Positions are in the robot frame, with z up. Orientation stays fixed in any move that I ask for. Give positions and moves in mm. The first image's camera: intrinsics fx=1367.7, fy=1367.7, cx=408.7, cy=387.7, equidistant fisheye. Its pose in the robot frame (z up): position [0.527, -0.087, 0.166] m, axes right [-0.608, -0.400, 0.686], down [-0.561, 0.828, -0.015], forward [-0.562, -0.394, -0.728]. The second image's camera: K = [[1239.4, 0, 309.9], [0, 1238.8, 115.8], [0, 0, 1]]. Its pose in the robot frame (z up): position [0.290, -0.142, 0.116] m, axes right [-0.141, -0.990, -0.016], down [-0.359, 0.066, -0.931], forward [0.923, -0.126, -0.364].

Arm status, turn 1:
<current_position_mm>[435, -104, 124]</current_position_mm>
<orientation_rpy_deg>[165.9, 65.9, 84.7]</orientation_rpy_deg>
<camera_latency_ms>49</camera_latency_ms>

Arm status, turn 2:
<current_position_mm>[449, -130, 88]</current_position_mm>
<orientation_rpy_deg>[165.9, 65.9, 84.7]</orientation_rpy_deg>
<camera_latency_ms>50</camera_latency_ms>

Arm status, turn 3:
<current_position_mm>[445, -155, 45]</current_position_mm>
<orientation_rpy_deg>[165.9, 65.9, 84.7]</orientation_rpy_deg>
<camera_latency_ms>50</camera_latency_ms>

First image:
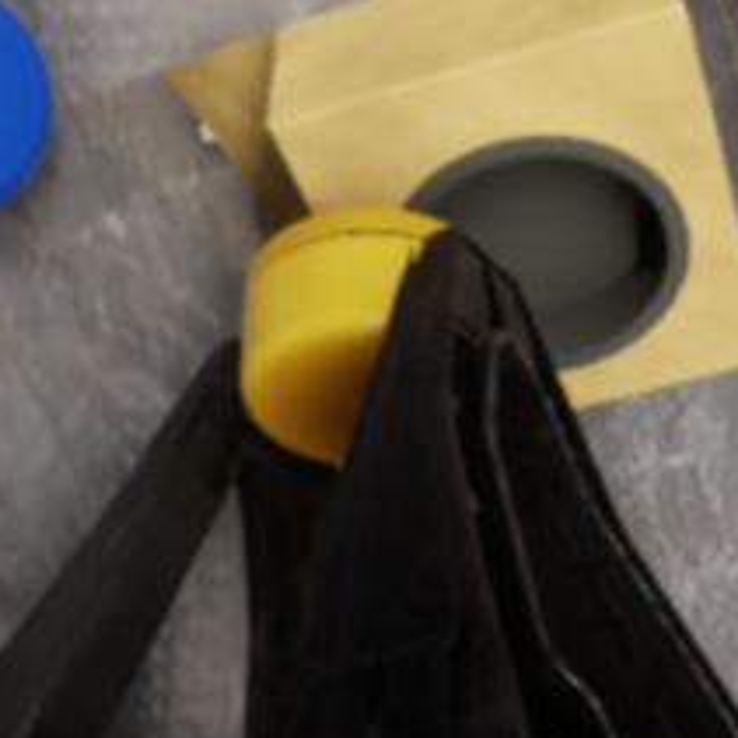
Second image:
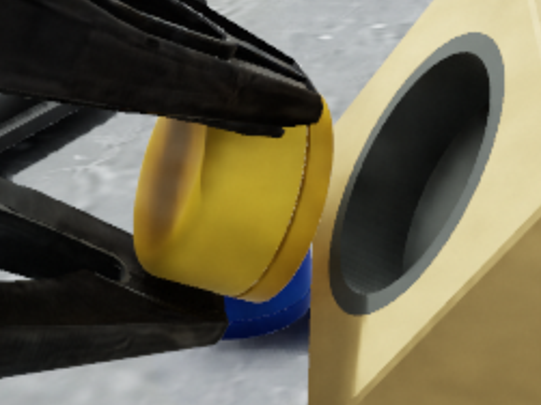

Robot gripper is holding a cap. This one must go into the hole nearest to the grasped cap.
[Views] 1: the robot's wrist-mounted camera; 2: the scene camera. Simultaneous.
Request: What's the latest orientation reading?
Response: [165.9, 65.9, 84.7]
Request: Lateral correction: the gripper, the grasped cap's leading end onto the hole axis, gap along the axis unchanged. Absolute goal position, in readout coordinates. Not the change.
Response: [430, -163, 58]
